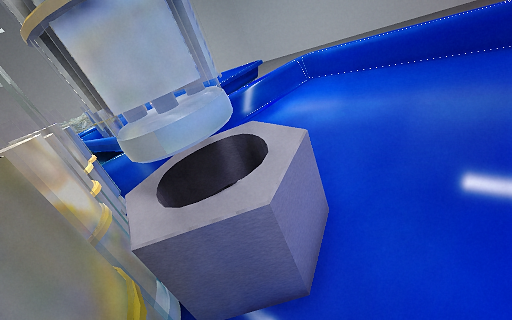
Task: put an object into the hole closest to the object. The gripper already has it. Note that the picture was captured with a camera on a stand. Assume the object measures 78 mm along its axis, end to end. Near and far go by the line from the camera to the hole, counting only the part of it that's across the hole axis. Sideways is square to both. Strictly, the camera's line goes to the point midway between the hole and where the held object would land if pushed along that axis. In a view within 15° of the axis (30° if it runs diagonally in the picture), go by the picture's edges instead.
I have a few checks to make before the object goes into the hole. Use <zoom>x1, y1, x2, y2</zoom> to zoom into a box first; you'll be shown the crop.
<zoom>10, 0, 310, 300</zoom>
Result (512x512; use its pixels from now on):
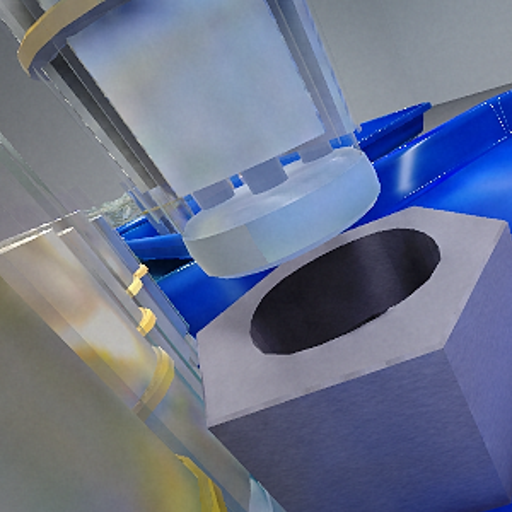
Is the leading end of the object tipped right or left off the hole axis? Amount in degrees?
0°
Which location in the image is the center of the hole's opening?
(343, 279)
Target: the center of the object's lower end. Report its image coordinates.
(298, 228)
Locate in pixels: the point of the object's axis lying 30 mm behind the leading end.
(204, 65)
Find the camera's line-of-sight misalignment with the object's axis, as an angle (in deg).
77°
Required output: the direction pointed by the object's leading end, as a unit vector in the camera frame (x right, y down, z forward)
[0.35, 0.82, 0.46]
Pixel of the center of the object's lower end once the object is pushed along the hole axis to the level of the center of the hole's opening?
(329, 284)
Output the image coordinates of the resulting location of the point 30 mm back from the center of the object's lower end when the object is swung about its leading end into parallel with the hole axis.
(206, 64)
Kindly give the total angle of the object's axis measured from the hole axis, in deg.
0°
